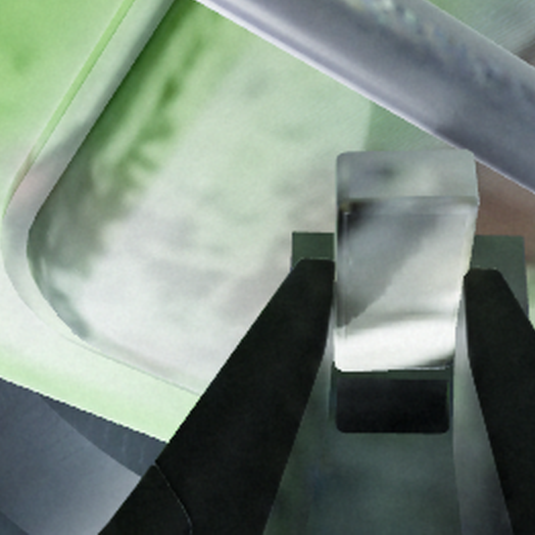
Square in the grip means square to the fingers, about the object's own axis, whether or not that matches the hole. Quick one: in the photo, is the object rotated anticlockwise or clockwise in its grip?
It's rotated anticlockwise in its grip.
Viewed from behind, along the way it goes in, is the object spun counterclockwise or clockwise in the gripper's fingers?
counterclockwise
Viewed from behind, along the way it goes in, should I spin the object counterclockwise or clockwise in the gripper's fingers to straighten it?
clockwise
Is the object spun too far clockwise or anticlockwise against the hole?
anticlockwise
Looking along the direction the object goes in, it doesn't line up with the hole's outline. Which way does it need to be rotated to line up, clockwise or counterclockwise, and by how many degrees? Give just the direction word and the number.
clockwise 3.1
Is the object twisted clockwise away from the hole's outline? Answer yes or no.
No
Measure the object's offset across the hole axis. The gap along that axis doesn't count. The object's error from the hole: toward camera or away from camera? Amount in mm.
Toward camera, 6.1 mm.
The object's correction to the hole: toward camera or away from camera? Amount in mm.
Away from camera, 6.1 mm.
